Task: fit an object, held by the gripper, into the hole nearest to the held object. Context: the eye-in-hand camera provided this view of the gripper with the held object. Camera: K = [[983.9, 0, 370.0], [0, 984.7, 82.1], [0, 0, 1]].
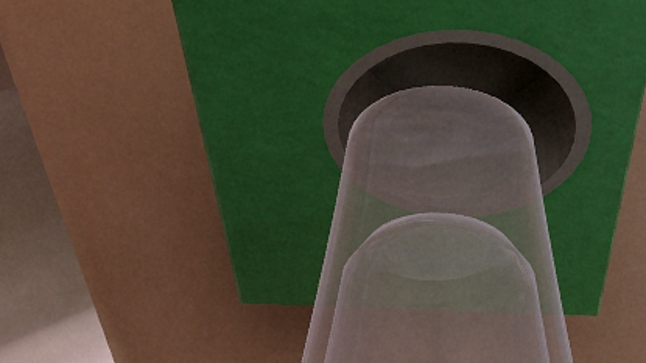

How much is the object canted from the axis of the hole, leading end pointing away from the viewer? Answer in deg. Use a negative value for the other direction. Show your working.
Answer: Leading end at (440, 143)
20 mm back along its center line: (438, 274)
If it were straight, that would be at (437, 267)
The difference has a component of 7.2 px away from the viewer
At about 5.1 px/mm, that's 7.2 / 5.1 = 1.4 mm
Its back end leans asin(1.4 / 20) = 4° that way, so its leading end points toward the viewer
=> -4
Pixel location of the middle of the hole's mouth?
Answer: (455, 132)
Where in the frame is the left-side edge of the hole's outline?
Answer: (338, 129)
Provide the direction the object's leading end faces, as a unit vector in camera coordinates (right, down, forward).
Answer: [0.06, -0.73, 0.68]
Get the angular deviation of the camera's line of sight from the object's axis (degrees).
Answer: 51°
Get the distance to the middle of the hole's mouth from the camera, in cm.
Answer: 13.2 cm
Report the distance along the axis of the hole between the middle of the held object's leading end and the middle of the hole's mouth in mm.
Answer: 2.2 mm
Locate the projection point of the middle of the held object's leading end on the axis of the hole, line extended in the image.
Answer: (455, 144)
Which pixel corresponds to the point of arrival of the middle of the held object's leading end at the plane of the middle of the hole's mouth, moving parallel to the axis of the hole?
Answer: (440, 131)
